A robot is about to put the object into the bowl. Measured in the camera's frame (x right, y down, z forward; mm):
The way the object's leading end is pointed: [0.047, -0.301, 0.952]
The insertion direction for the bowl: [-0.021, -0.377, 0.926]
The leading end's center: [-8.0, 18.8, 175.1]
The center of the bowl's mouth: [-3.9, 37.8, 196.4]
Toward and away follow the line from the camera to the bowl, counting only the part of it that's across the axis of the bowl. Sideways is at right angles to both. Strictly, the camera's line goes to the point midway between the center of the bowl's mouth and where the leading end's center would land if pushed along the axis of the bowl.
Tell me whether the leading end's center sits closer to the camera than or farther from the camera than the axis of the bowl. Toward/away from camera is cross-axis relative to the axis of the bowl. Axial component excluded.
closer
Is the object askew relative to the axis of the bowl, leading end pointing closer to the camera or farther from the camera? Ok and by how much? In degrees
5° farther
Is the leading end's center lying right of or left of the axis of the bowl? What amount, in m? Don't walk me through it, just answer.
0.0050 m left
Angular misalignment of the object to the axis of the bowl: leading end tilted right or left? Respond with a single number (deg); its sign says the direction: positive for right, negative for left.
4
